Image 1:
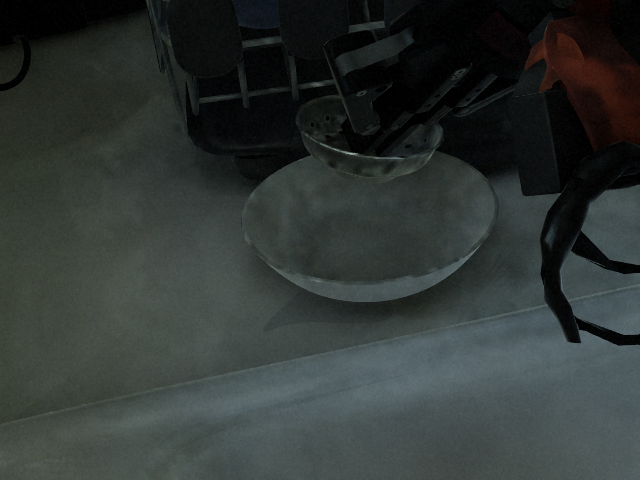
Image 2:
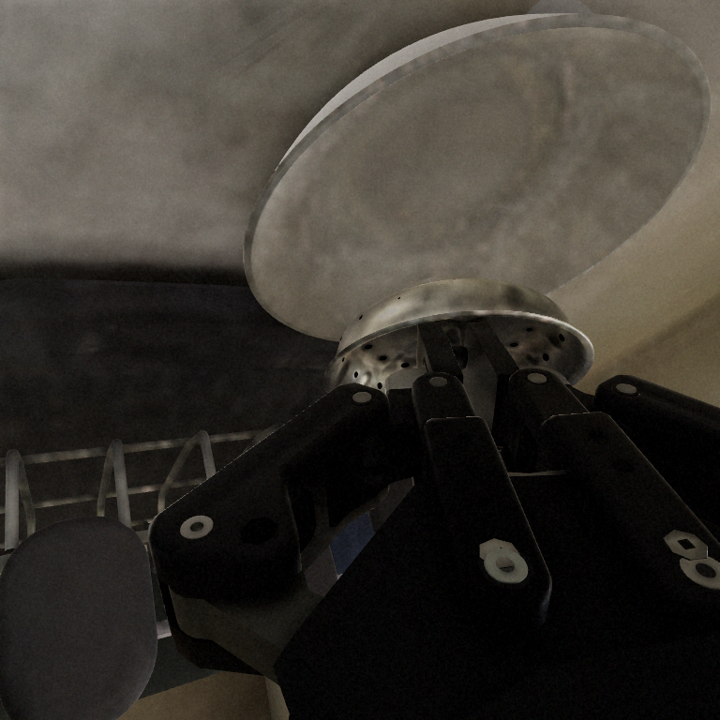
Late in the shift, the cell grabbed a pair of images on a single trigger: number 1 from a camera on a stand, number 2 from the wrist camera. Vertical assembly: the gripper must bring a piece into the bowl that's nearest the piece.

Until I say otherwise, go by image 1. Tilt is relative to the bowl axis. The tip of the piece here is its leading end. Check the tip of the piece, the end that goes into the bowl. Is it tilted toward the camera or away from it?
Toward the camera

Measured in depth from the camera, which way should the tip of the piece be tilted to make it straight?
Away from the camera

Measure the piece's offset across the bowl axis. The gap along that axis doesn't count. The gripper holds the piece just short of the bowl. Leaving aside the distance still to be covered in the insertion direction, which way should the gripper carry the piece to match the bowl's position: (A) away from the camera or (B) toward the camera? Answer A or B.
B

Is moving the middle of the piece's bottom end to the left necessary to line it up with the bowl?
no
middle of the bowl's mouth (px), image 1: (369, 207)
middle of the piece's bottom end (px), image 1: (363, 167)
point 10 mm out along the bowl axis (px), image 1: (368, 191)
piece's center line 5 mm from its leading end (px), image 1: (364, 158)
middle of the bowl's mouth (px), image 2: (468, 236)
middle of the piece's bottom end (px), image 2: (444, 308)
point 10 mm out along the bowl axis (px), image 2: (478, 262)
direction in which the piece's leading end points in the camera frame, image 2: [-0.04, -0.90, 0.44]
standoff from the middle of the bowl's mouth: 14 mm
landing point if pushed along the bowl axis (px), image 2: (431, 272)
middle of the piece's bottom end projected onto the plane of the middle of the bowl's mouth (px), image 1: (365, 188)
